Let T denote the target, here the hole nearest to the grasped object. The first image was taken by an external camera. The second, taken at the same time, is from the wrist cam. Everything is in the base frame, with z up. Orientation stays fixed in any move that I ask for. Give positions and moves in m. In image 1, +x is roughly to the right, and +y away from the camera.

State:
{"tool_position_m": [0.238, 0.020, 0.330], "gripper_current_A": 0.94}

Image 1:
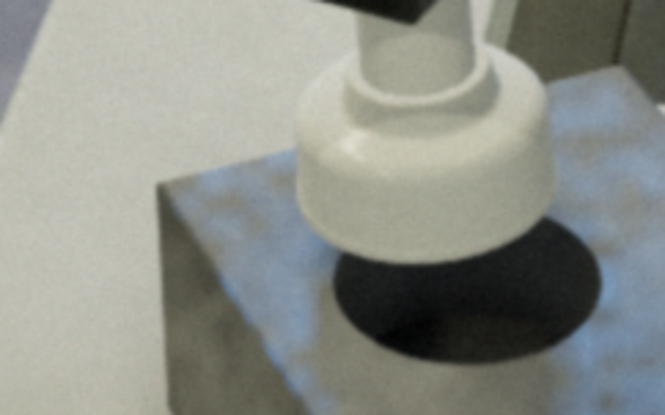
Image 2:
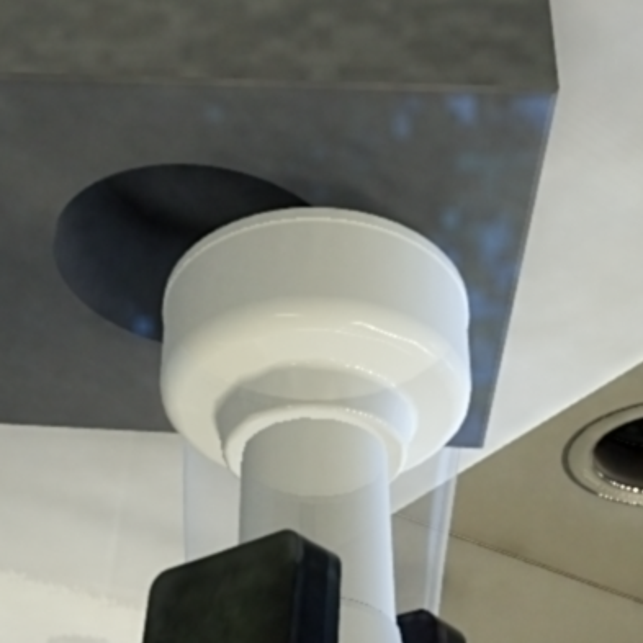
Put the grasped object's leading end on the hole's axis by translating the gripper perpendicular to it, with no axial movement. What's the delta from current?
[0.008, -0.015, 0.000]
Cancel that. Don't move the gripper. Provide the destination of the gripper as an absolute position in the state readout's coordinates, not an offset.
[0.238, 0.020, 0.330]
